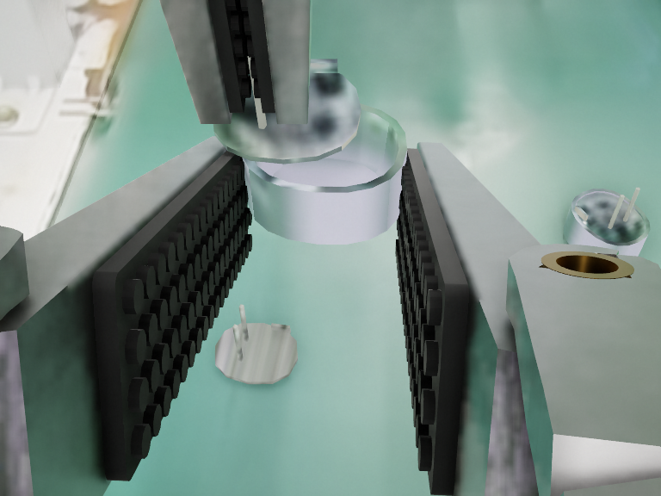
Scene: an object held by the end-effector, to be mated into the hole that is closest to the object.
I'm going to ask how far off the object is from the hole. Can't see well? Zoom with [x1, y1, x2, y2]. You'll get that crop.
[110, 0, 480, 370]
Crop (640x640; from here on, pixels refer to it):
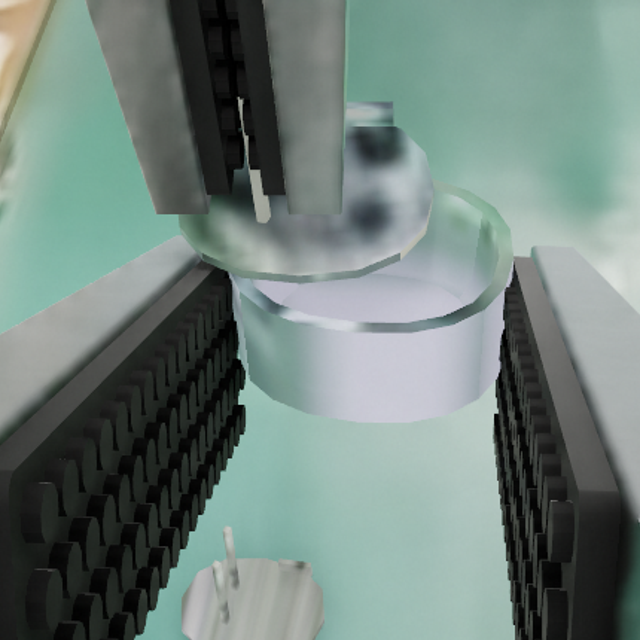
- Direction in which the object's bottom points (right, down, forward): [0.02, 0.51, 0.86]
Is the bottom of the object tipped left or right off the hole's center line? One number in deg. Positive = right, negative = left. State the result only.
1.6
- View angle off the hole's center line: 48.8°
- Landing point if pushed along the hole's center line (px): [307, 232]
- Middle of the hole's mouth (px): [370, 249]
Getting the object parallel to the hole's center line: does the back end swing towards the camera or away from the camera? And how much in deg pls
Away, 10.5°
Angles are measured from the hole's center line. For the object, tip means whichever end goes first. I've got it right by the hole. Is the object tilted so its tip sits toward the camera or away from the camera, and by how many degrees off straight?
Tip away from the camera, 10.5°
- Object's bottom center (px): [305, 197]
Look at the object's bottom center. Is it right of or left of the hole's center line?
Left
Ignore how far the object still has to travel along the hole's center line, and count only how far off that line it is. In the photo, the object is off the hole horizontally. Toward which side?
The left side
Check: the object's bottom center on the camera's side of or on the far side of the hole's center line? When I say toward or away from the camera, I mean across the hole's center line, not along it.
Far side
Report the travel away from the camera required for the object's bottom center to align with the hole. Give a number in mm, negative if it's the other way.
-2.8
